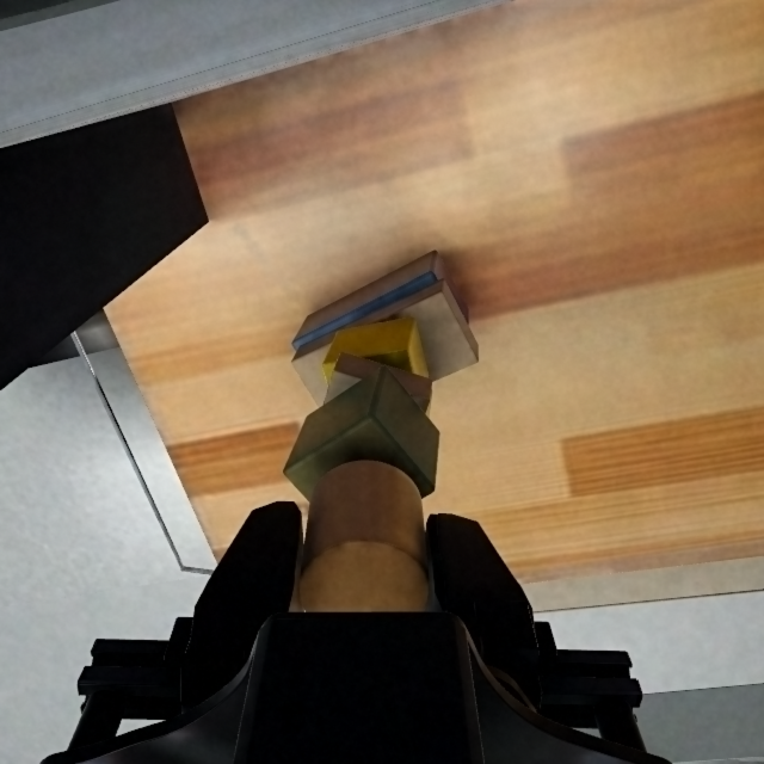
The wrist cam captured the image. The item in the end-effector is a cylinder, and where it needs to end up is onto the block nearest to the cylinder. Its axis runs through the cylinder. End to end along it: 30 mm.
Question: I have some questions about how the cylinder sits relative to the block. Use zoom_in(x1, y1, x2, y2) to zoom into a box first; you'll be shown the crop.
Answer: zoom_in(180, 310, 460, 590)
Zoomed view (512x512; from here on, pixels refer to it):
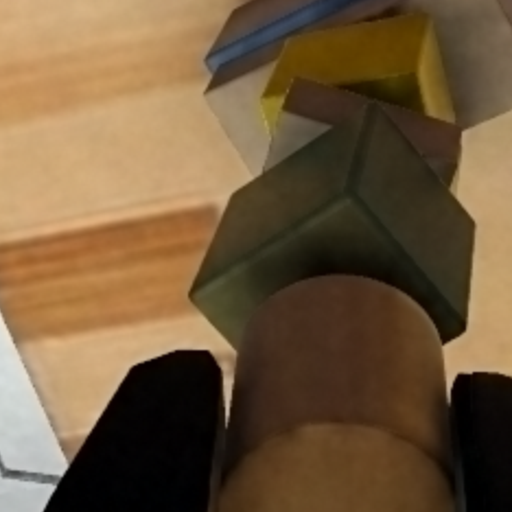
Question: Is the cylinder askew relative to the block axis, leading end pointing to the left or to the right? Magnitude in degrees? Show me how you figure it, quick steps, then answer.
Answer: Leading end at (340, 360)
20 mm back along its center line: (338, 457)
If it were straight, that would be at (318, 455)
The difference has a component of 19.8 px to the right
At about 8.18 px/mm, that's 19.8 / 8.18 = 2.4 mm
Its back end leans asin(2.4 / 20) = 7° that way, so its leading end points to the left
Answer: Left, 7°
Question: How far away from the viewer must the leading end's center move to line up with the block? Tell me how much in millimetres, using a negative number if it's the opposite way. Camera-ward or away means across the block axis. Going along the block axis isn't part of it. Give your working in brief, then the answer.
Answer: Leading end at (340, 360), block at (325, 315)
Gap along the axis ≈ 7.0 mm
Pushed straight on, it lands at (347, 330)
Its miss has a component of 9.3 px away from the viewer
Scale that way ≈ 5.95 px/mm
Offset = 9.3 / 5.95 = 1.6 mm
Answer: -1.6
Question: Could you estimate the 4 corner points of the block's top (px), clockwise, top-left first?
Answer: (181, 297), (349, 190), (470, 333), (302, 429)
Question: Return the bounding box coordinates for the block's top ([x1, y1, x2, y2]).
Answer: [181, 190, 470, 429]
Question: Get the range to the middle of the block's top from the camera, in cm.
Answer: 19.3 cm
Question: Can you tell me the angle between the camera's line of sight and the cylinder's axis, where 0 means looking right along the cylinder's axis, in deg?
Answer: 36°
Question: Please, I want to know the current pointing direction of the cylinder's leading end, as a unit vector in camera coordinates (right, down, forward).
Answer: [-0.01, -0.45, 0.89]
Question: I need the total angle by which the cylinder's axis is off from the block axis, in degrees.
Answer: 7°
